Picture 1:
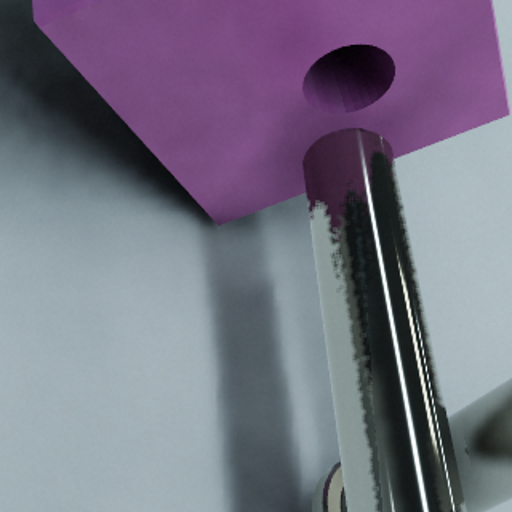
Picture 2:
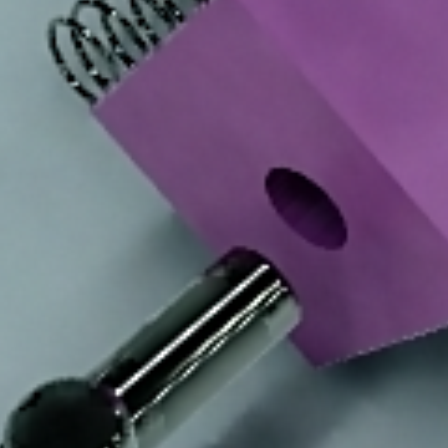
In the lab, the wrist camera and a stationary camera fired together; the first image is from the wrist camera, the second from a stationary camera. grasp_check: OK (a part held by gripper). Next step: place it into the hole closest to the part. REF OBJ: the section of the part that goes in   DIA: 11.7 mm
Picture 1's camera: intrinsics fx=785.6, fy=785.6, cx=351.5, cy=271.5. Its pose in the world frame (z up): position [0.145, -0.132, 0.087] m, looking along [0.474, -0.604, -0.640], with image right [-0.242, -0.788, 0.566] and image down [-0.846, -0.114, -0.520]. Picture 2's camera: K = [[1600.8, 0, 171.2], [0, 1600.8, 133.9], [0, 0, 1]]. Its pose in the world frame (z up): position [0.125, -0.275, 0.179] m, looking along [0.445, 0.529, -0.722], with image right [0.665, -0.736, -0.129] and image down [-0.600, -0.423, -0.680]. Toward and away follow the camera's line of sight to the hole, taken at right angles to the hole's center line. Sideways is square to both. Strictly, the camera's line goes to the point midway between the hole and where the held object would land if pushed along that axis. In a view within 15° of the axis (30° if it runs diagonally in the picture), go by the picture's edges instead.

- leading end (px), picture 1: [346, 153]
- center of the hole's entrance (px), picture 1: [349, 80]
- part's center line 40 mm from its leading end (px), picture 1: [397, 453]
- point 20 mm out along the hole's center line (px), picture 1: [390, 205]
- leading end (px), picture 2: [270, 281]
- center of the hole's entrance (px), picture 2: [305, 208]
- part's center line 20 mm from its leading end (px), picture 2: [145, 389]
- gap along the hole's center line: 0.81 cm
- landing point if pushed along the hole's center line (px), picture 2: [313, 238]
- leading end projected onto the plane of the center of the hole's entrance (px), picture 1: [332, 107]
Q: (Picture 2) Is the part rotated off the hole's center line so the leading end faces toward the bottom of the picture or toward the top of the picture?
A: down
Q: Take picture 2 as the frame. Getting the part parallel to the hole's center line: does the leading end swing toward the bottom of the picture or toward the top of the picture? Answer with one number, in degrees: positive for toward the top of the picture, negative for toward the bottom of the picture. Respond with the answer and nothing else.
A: 4
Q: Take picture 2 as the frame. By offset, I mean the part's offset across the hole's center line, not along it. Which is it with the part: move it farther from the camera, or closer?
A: Move it closer to the camera, 4.0 mm.
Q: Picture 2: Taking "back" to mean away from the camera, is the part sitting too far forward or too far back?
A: too far back
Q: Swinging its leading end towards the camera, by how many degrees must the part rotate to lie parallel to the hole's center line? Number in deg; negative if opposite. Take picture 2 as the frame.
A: -5
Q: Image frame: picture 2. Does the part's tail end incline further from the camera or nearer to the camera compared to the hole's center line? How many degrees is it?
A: further, 5 deg
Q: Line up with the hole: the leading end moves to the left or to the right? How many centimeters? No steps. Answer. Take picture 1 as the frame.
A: right, 0.32 cm
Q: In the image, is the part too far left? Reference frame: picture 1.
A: Yes
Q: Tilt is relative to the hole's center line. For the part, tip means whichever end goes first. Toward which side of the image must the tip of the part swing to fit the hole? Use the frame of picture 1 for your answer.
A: Left
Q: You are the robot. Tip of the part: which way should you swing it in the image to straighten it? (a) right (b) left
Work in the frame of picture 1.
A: b
